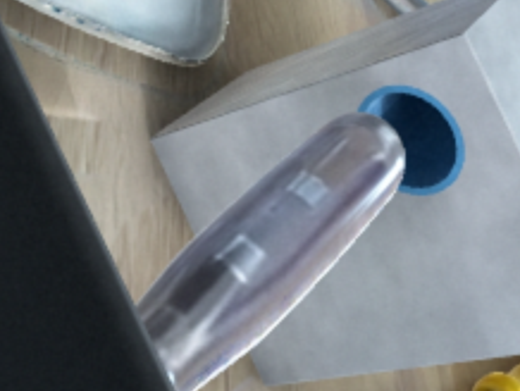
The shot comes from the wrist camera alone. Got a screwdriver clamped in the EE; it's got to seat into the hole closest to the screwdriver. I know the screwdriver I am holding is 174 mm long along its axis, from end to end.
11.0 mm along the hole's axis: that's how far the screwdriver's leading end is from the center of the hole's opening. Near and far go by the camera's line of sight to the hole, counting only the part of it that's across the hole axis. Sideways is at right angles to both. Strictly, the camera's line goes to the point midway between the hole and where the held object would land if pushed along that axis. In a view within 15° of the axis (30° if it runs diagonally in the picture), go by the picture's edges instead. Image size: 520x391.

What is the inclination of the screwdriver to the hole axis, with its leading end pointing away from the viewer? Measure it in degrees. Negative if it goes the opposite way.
0.9
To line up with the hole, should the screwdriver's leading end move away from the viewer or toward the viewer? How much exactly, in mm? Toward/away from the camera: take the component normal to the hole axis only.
1 mm away
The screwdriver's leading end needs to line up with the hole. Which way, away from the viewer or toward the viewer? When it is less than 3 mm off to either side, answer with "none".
none
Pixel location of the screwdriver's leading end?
(370, 147)
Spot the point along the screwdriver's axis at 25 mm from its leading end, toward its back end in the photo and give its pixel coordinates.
(307, 209)
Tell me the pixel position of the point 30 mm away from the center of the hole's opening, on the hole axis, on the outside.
(338, 215)
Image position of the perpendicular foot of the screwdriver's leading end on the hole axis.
(384, 165)
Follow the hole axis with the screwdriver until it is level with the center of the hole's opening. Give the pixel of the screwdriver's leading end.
(394, 122)
